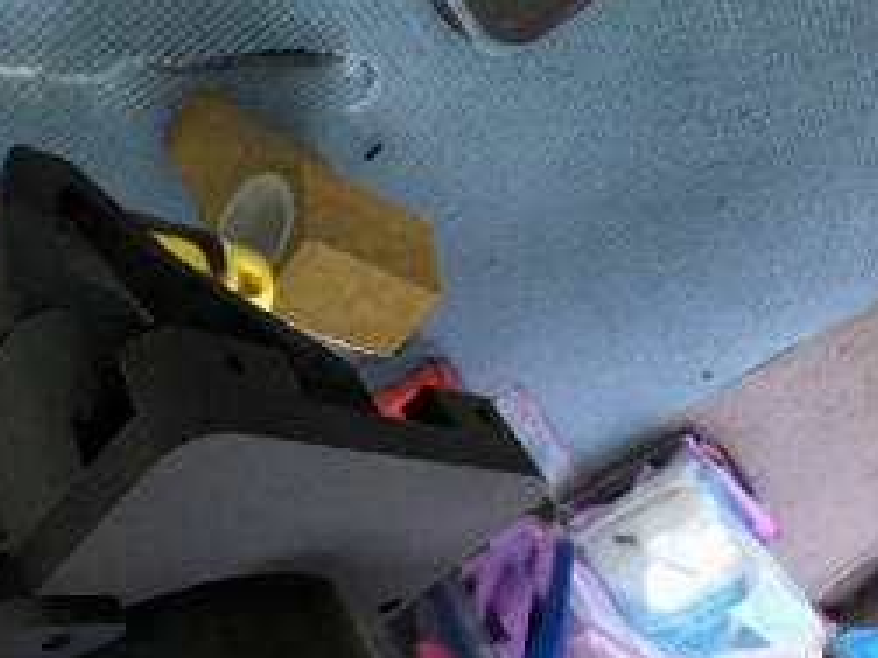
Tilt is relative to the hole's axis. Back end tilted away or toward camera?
toward
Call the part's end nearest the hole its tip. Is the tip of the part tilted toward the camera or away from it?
away
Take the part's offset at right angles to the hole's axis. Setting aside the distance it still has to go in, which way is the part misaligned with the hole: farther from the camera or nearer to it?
Nearer
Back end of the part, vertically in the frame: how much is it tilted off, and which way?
4.5°, down
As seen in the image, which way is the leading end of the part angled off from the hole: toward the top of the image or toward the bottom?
top
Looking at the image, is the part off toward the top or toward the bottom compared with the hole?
It's off toward the bottom of the image.
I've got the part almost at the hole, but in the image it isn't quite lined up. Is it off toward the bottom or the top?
bottom
